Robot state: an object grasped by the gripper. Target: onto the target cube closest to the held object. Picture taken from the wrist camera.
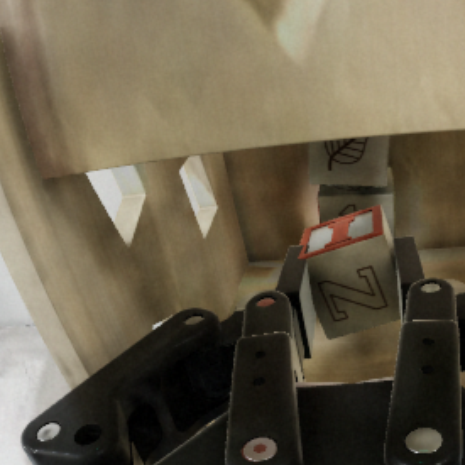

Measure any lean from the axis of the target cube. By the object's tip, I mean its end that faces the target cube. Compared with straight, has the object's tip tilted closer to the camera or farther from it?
Farther from the camera.
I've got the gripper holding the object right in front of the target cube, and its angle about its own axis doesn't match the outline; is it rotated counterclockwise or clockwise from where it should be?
It's rotated 16° counterclockwise from where it should be.
